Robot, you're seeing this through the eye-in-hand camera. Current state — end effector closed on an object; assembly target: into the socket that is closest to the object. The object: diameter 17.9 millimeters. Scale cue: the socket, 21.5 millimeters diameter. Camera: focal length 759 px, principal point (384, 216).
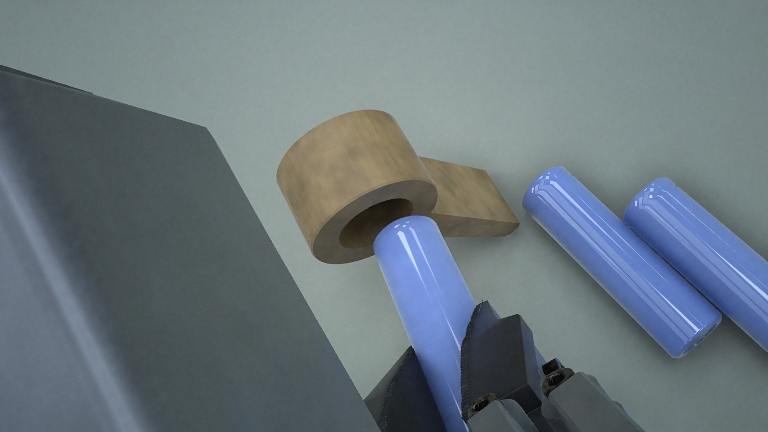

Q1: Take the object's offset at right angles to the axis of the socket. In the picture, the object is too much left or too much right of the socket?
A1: Too much right
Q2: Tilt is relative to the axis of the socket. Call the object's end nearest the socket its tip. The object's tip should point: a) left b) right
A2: a
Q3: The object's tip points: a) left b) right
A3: b
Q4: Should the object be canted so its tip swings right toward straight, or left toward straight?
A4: Left
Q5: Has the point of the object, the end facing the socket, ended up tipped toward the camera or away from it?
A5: Away from it
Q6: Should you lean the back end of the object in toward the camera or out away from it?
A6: away
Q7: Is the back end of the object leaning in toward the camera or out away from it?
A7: toward
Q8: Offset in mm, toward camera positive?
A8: -3.0 mm
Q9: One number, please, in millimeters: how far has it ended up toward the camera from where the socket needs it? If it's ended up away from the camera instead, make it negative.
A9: -3.0 mm
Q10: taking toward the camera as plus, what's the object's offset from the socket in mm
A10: -3.0 mm
